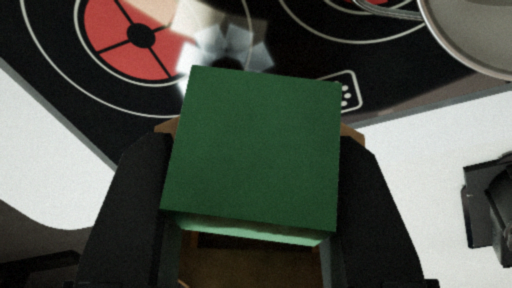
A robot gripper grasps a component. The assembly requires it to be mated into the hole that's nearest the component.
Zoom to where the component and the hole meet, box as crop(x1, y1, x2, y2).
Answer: crop(150, 40, 370, 260)
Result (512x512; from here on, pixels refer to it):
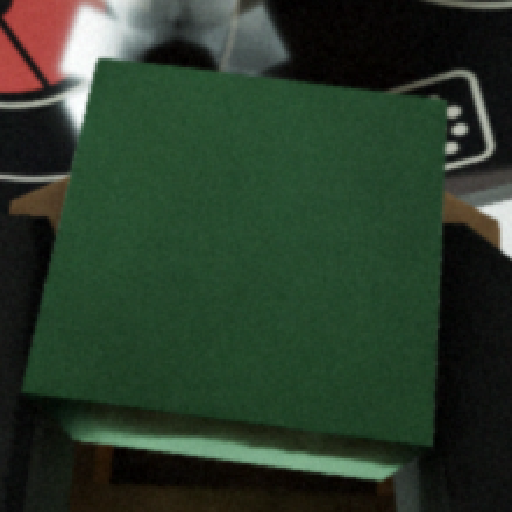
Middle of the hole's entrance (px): [249, 347]
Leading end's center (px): [243, 312]
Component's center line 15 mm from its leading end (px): [247, 271]
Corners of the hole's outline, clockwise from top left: [121, 215], [388, 226], [394, 495], [93, 482]
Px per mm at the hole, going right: 6.9
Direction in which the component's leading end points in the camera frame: [-0.03, 0.37, 0.93]
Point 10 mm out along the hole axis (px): [250, 327]
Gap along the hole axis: 16.2 mm
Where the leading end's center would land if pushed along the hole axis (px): [243, 345]
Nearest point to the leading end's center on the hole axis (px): [250, 313]

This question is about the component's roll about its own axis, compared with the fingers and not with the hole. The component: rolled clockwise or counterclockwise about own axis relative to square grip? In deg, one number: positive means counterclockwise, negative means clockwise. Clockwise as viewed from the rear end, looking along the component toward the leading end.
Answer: -8

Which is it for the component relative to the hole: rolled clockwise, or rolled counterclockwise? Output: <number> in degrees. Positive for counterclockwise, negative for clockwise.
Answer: -5

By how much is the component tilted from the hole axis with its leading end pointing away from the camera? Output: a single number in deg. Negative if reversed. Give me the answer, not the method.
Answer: 0

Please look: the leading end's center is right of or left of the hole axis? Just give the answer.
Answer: Left

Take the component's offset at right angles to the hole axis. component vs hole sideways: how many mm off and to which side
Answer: 0.9 mm, left
